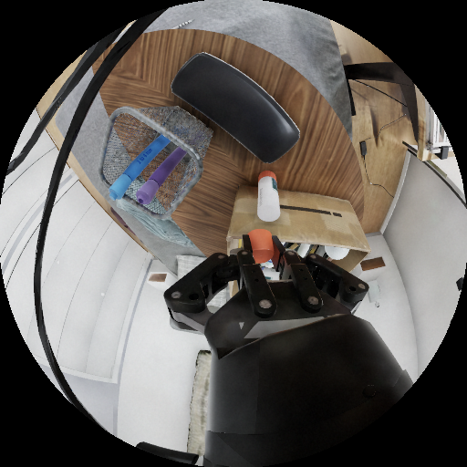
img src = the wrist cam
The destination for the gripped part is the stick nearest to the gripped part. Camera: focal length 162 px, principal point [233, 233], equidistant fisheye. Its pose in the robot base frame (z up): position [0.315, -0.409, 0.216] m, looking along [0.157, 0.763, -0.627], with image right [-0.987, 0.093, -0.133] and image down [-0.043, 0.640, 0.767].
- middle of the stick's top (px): [268, 213]
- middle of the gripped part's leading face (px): [259, 237]
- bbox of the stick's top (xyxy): [257, 204, 280, 221]
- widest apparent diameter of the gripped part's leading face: 26 px
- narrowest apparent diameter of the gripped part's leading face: 16 px
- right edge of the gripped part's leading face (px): [272, 236]
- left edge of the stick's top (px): [257, 213]
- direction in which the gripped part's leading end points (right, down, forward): [0.03, -0.76, 0.65]
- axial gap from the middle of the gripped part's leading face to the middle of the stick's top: 27.6 mm
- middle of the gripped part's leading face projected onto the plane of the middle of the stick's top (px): [259, 219]
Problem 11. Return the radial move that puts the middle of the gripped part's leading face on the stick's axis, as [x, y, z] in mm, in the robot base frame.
[-10.1, -9.3, 0.0]
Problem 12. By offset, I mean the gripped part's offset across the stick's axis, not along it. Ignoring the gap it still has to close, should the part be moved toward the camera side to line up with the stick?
Yes
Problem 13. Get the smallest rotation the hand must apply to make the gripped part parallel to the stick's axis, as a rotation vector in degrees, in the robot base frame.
[-1, 6, 0]
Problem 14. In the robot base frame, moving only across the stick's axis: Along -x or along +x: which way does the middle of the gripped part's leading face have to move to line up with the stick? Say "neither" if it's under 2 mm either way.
-x
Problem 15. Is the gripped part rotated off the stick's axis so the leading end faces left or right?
left
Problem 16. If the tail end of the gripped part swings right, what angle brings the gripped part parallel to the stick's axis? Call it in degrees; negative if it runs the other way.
-6
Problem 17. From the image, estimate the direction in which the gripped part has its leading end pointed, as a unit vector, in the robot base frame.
[0.10, 0.02, -0.99]
